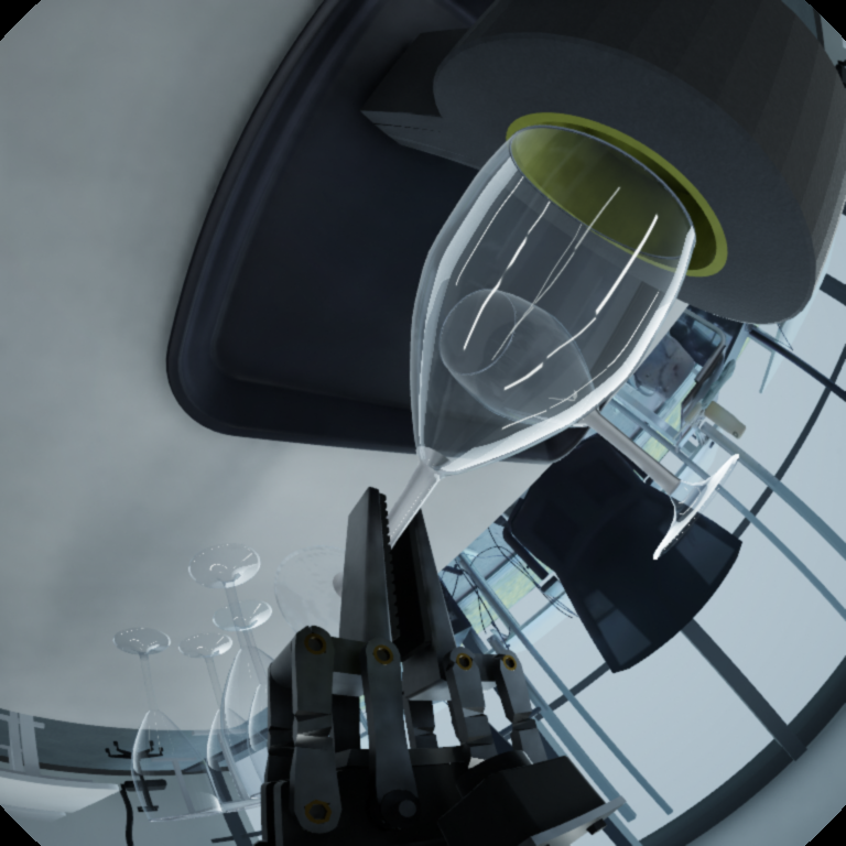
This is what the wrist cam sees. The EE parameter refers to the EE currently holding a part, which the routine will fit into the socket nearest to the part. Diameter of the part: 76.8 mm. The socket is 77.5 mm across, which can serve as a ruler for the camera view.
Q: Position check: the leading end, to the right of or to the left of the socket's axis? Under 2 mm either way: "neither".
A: Left
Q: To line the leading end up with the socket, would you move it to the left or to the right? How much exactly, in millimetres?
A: 5 mm right
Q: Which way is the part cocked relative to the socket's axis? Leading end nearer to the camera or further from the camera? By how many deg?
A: 0.3 degrees further
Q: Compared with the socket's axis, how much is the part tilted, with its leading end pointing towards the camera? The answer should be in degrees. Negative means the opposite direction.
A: -0.3
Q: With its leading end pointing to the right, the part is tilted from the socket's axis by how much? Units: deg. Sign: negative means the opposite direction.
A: -0.8
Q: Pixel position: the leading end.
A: x=601, y=195
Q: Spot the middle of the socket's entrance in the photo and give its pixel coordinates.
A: x=613, y=201
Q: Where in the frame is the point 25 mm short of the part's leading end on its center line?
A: x=566, y=252
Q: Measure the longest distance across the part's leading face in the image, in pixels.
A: 213
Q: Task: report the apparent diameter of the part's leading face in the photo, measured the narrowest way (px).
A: 83
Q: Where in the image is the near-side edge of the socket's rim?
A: x=644, y=154
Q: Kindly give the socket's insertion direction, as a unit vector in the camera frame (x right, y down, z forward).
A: [0.51, -0.80, -0.31]
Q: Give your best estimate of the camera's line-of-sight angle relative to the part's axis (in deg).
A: 65.8
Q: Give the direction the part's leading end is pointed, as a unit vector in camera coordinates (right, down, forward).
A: [0.50, -0.81, -0.30]
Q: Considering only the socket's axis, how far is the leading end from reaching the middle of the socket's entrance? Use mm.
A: 1 mm
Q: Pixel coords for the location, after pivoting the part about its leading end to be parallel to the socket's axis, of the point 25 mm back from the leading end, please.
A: x=565, y=251
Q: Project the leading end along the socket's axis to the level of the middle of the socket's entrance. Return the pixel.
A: x=602, y=192
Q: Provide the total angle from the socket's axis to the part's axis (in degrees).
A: 0.8
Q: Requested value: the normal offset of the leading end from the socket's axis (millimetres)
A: 5
